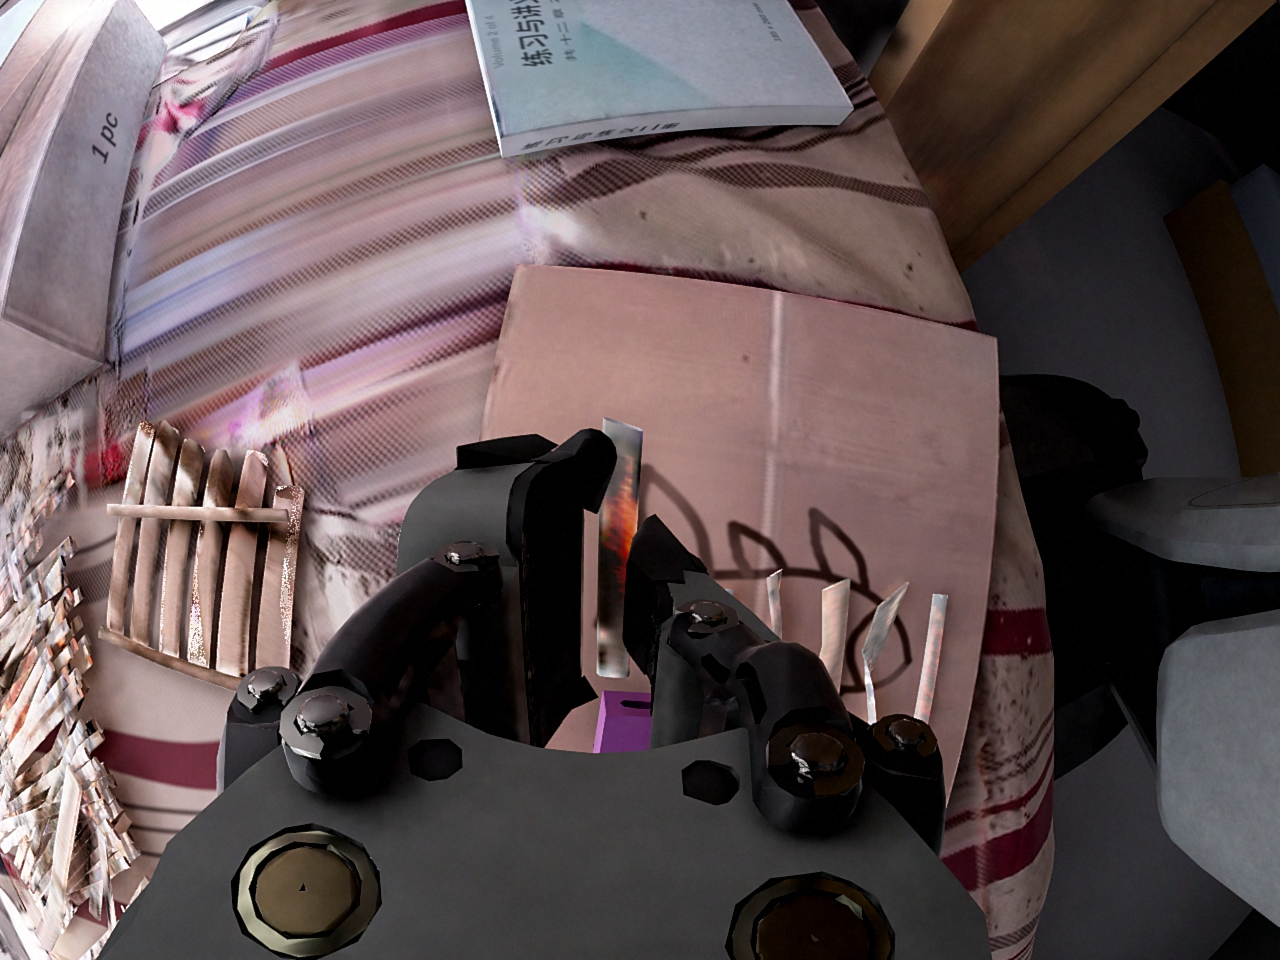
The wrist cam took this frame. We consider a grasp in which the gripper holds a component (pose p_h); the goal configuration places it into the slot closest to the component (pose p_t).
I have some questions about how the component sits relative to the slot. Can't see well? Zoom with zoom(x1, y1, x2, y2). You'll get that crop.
zoom(500, 570, 680, 750)
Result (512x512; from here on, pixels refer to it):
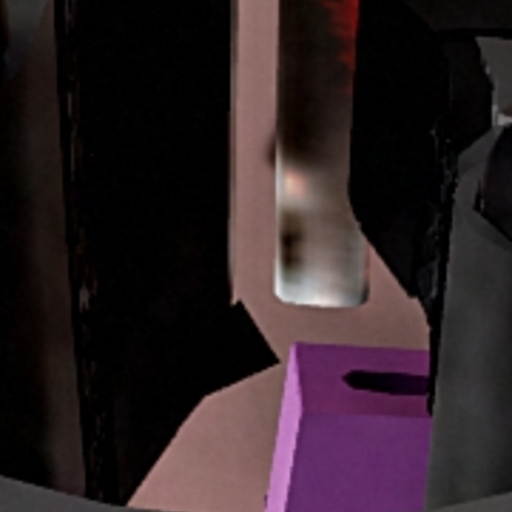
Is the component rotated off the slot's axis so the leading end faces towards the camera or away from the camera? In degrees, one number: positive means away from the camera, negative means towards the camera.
7
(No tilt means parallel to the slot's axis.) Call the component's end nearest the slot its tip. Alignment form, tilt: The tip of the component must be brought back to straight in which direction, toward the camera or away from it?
The tip must be brought back 7° toward the camera.
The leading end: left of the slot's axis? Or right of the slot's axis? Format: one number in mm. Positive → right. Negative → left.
-8
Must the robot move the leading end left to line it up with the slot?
No
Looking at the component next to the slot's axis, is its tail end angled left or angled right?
Left
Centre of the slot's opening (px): x=393, y=383
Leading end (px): x=321, y=300
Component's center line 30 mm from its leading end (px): x=335, y=22
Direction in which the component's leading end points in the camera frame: [-0.06, 0.94, 0.34]
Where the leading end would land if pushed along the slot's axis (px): x=309, y=373
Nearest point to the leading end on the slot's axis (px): x=407, y=310
